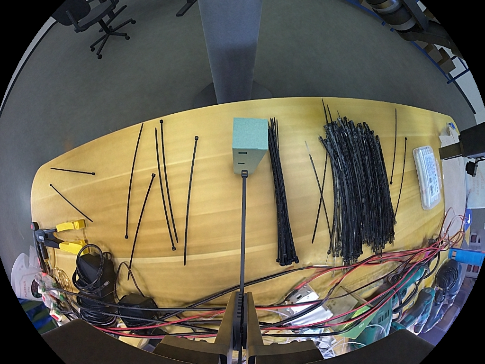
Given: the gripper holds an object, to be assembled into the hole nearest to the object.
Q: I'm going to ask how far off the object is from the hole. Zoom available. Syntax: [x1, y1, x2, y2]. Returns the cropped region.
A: [220, 130, 320, 230]
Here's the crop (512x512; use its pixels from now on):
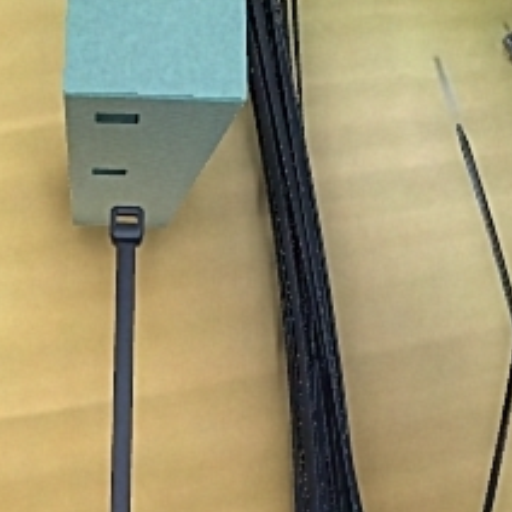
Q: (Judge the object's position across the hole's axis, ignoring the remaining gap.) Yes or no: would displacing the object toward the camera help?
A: No
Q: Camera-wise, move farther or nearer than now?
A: Farther
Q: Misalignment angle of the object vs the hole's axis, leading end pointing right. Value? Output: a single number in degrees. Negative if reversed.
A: 0
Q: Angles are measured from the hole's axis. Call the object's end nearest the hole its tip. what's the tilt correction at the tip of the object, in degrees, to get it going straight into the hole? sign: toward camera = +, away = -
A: +12°
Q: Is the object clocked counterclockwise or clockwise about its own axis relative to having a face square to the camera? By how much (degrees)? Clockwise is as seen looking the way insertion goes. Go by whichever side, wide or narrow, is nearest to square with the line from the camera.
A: Unclear from this view: somewhere between 10° clockwise and 25° counterclockwise. A closer look or another angle would help.
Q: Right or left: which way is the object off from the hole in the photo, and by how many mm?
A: Right, 2 mm
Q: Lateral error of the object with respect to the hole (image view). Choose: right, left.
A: Right
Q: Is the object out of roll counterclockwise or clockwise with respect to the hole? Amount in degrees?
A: Can't tell exactly from this view: somewhere between 20° clockwise and 14° counterclockwise. I'd look again from closer, or from another side.
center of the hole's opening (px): (117, 118)
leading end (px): (126, 209)
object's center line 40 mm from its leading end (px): (121, 475)
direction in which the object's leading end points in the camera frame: [0.02, -0.95, 0.32]
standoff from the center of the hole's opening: 15 mm
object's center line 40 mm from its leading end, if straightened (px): (120, 474)
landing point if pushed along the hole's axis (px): (129, 112)
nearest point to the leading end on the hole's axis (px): (114, 213)
